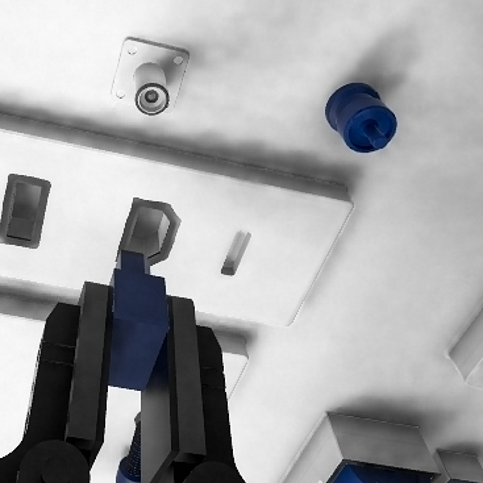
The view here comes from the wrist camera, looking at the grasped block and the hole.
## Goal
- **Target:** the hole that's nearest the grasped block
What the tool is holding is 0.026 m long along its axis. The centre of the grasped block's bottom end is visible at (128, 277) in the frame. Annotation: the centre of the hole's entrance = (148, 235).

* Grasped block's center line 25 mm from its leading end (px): (129, 352)
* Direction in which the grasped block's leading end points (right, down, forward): [0.01, -0.55, 0.84]
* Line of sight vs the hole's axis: 36 degrees
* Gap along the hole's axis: 26.4 mm
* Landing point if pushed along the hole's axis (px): (126, 218)
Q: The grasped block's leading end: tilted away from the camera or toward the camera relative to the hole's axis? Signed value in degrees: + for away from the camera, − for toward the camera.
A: -1
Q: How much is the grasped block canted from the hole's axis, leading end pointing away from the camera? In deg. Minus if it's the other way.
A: -1
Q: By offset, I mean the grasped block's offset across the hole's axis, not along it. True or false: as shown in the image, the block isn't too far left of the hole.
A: False
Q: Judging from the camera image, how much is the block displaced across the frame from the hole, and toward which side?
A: 6.2 mm toward the left
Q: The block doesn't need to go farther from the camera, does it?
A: Yes, it does.
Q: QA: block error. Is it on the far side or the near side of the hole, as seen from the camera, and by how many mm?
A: Near side, 6.5 mm
